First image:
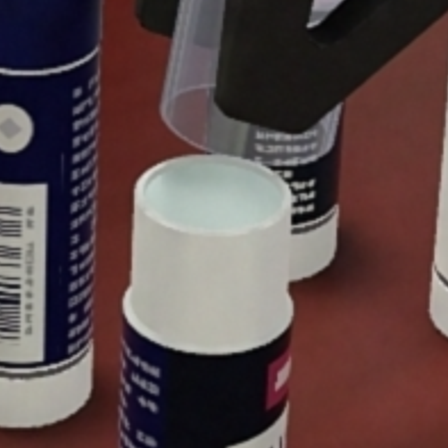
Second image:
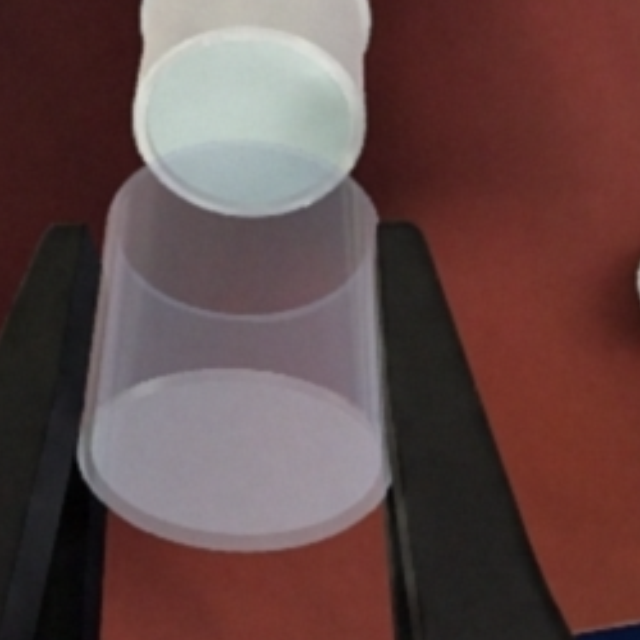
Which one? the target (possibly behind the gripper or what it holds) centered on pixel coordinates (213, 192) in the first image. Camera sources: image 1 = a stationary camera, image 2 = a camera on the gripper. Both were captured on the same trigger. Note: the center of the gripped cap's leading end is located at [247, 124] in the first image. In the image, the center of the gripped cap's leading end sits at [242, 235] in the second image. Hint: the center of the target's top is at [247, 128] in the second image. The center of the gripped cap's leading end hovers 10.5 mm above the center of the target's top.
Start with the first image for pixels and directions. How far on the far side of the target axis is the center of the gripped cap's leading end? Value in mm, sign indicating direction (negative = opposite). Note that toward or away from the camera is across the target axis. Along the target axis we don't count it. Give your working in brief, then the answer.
The first image: leading end at [247, 124], target at [213, 192]
The second image: leading end at [242, 235], target at [247, 128]
Let g be the gap along the axis, d the offset away from the first image's camera, and s the offset to the right in the first image
s ≈ 4.2 mm
In the first image it looks 10.0 mm out along the axis: 0.86 g + 0.51 d = 10.0
In the second image it looks 0.2 mm across the axis (right is positive): 0.93 d - 0.36 s = 0.2
Solving: g = 10.5 mm, d = 1.8 mm
=> 1.8
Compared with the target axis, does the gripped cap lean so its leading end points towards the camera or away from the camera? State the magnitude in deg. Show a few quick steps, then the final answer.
Leading end at [247, 124]
10 mm back along its center line: [260, 61]
If it were straight, that would be at [250, 62]
The difference has a component of 2.6 px away from the camera
At about 3.44 px/mm, that's 2.6 / 3.44 = 0.8 mm
Its tail end leans asin(0.8 / 10) = 5° that way, so its leading end points towards the camera
=> Towards, 5°
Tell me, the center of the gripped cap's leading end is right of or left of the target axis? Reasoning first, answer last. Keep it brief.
Leading end at [247, 124], target at [213, 192]
Gap along the axis ≈ 10.5 mm
Pushed straight on, it lands at [243, 187]
Its miss has a component of 29.8 px right
Scale that way ≈ 7.03 px/mm
Offset = 29.8 / 7.03 = 4.2 mm
=> Right
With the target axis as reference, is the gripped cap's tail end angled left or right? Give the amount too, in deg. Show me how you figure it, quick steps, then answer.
Leading end at [247, 124]
10 mm back along its center line: [260, 61]
If it were straight, that would be at [250, 62]
The difference has a component of 9.5 px right
At about 7.15 px/mm, that's 9.5 / 7.15 = 1.3 mm
Its tail end leans asin(1.3 / 10) = 7° that way, so its leading end points left
=> Right, 7°
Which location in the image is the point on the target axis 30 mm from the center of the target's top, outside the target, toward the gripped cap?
[222, 7]
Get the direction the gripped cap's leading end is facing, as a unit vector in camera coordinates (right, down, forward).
[-0.23, 0.86, 0.45]
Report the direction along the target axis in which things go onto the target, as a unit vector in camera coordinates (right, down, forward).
[-0.10, 0.84, 0.54]
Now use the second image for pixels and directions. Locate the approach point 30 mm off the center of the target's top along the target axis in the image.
[233, 348]
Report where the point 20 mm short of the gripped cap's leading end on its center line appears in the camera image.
[236, 420]
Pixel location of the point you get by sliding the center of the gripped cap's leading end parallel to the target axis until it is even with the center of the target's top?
[247, 166]
